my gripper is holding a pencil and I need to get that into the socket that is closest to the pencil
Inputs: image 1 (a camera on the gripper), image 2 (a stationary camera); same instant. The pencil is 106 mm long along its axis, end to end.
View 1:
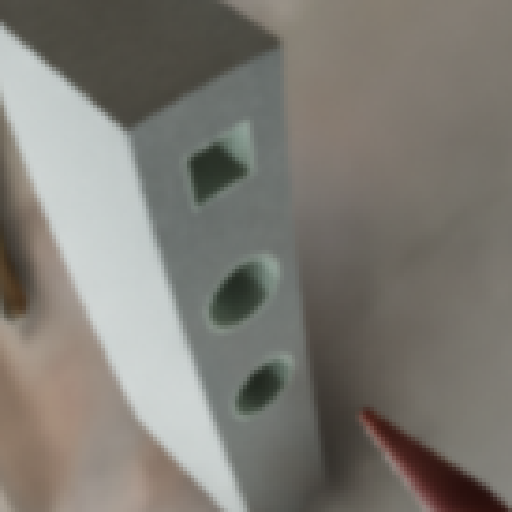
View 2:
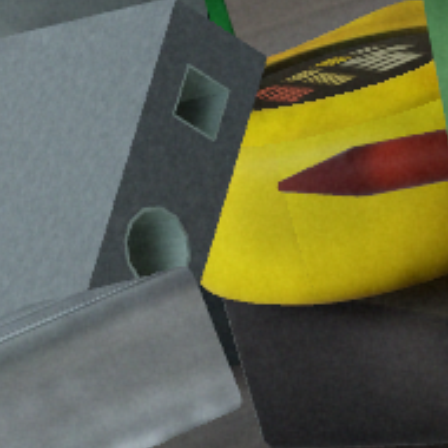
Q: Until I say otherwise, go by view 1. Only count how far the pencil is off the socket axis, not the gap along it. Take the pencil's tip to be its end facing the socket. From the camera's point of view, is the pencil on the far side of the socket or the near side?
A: The near side
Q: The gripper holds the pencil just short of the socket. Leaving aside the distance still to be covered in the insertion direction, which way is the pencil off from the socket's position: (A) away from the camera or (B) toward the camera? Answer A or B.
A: B
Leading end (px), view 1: [361, 410]
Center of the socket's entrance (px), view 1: [243, 293]
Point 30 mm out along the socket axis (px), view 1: [391, 431]
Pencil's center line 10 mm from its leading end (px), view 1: [419, 465]
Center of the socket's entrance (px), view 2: [157, 248]
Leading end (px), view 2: [279, 187]
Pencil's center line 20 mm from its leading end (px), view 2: [372, 168]
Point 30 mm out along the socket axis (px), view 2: [295, 221]
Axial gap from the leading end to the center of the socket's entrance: 0.0273 m
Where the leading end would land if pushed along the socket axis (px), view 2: [154, 212]
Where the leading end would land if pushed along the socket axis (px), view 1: [223, 282]
